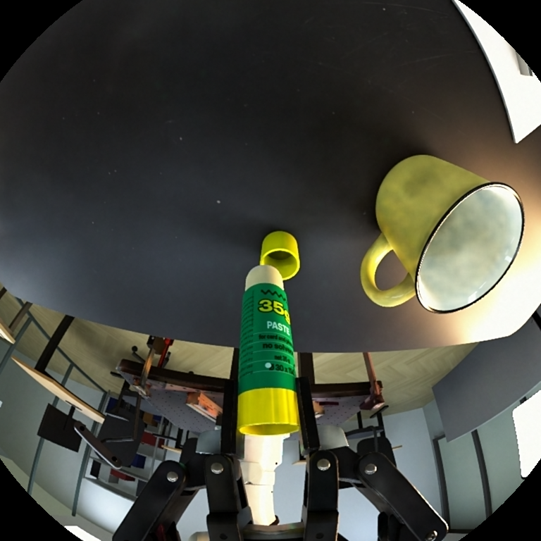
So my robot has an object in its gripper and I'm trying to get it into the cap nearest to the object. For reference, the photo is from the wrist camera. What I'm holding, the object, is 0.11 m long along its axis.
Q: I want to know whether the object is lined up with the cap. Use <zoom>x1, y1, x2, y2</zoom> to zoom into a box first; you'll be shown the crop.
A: <zoom>170, 220, 380, 430</zoom>
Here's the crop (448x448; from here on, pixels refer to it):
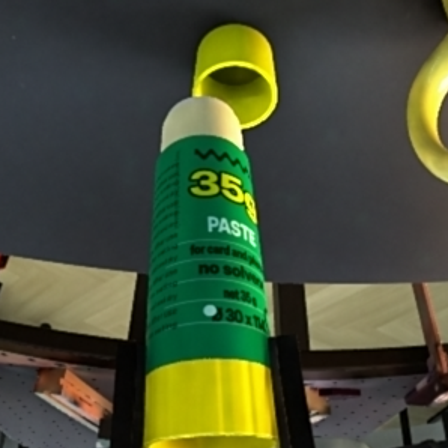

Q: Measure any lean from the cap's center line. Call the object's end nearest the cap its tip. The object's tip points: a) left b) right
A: a

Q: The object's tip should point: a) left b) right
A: b

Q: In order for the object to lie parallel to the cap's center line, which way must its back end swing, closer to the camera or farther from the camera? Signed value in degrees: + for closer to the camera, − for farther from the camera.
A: -1.1

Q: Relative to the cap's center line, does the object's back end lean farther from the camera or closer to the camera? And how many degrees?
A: Closer, 1.1°

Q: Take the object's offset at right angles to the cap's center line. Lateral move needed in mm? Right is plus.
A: 11.7 mm

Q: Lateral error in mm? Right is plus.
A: -11.7 mm

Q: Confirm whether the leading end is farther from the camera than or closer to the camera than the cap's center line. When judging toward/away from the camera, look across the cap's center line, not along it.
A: Farther

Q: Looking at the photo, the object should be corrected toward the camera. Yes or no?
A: Yes
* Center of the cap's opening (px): x=234, y=96
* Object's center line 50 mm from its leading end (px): x=204, y=235
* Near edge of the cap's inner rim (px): x=236, y=64
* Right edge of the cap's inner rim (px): x=272, y=98
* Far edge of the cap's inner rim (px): x=232, y=126
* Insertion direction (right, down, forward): [0.03, -0.62, 0.78]
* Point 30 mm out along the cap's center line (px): x=235, y=154
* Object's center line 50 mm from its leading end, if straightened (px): x=192, y=237
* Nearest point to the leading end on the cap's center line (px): x=234, y=112
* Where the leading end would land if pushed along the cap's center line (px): x=202, y=107
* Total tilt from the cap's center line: 4.1°
